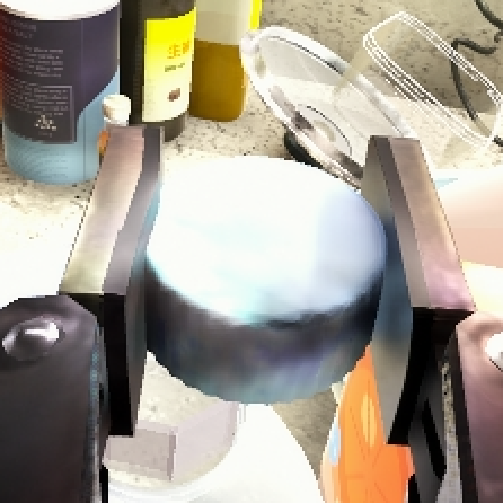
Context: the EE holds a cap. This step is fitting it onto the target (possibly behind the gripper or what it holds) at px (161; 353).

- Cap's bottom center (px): [254, 305]
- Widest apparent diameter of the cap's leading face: 238 px
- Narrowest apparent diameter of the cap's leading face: 179 px
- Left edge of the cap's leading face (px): [137, 296]
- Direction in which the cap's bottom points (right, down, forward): [-0.05, 0.83, 0.56]
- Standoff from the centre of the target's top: 12.8 mm
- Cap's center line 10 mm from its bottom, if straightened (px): [263, 251]
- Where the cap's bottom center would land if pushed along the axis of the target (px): [244, 365]
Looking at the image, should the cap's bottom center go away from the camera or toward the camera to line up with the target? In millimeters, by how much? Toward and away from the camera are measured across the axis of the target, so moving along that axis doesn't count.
Away, 0.4 mm
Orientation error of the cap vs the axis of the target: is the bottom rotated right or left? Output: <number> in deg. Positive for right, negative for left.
3.2
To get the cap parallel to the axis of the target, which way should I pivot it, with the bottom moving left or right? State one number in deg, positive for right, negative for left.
-3.2
